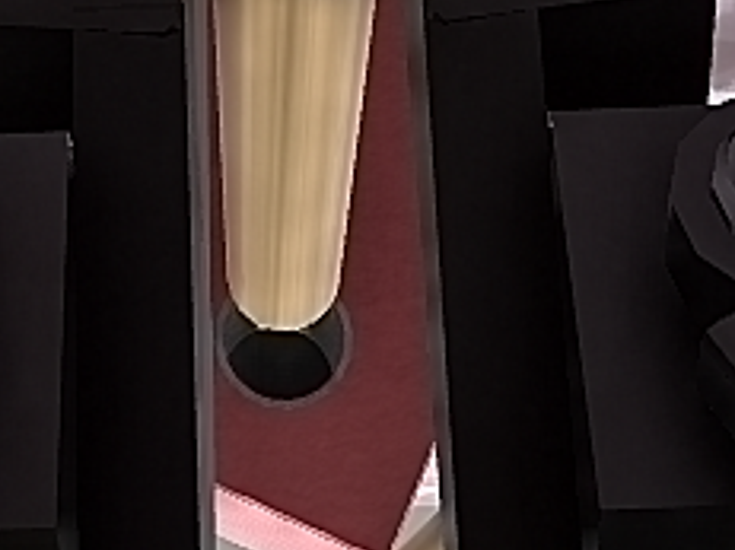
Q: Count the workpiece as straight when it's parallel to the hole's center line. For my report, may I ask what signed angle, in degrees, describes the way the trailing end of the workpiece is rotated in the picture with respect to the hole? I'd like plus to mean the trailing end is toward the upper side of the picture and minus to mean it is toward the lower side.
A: +5°
